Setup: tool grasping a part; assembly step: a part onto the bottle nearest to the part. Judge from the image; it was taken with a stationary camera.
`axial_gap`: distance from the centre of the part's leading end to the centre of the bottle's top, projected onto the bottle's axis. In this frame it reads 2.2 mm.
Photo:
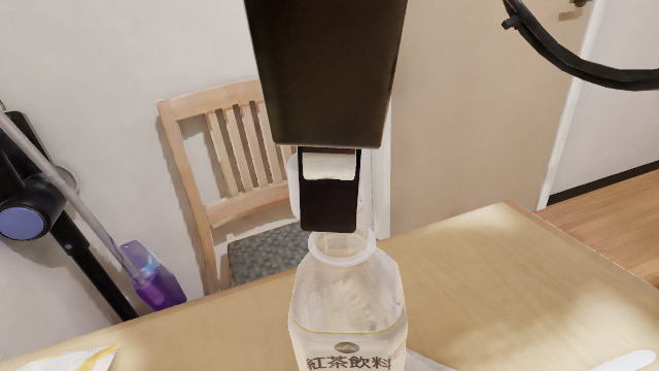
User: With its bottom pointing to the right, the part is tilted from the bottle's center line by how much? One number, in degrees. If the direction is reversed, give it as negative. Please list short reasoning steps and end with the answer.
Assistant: Bottom at (327, 202)
10 mm back along its center line: (325, 182)
If it were straight, that would be at (325, 183)
The difference has a component of 0.3 px to the left
At about 2.37 px/mm, that's 0.3 / 2.37 = 0.1 mm
Its upper end leans asin(0.1 / 10) = 1° that way, so its bottom points to the right
=> +1

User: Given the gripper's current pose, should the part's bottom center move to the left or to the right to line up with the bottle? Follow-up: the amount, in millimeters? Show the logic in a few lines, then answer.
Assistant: Bottom at (327, 202), bottle at (338, 204)
Gap along the axis ≈ 2.2 mm
Pushed straight on, it lands at (328, 207)
Its miss has a component of 10.8 px to the left
Scale that way ≈ 2.26 px/mm
Offset = 10.8 / 2.26 = 4.8 mm
=> 4.8 mm right

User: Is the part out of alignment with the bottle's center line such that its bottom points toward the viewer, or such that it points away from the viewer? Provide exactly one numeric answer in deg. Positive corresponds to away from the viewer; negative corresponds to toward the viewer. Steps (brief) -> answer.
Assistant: If it were straight, the part would be seen about 57° from end-on
It's seen about 58° from end-on
Its upper end leans 58 - 57 = 1° away from the viewer, so its bottom points toward the viewer
=> -1
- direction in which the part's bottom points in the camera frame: [0.10, 0.87, 0.49]
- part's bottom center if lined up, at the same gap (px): (338, 200)
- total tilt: 1°
